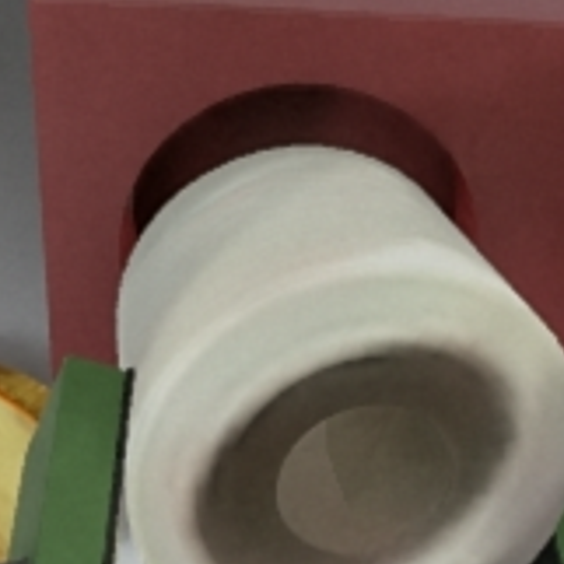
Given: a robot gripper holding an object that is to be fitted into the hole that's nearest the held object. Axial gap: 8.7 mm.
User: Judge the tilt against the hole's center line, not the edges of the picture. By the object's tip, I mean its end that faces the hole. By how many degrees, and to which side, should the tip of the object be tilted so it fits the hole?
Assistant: 9° to the right

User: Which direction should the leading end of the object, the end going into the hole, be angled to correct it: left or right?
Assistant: right

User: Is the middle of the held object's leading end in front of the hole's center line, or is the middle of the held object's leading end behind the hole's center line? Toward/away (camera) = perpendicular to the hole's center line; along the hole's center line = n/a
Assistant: Behind

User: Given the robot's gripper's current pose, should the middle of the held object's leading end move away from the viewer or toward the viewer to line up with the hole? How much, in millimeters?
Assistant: 5.8 mm toward

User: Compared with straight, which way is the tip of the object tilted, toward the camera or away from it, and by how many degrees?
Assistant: Away from the camera, 3°

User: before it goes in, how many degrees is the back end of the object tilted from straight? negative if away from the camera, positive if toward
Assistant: +3°
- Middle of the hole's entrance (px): (300, 257)
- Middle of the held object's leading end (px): (295, 313)
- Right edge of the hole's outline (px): (479, 241)
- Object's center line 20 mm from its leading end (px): (320, 373)
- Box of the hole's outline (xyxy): [118, 84, 478, 404]
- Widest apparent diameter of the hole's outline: 360 px
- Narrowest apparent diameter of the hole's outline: 319 px
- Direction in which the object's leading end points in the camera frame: [-0.19, -0.39, 0.90]
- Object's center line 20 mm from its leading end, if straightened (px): (300, 382)
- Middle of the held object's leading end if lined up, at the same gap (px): (302, 281)
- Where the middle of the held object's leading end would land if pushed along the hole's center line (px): (293, 287)
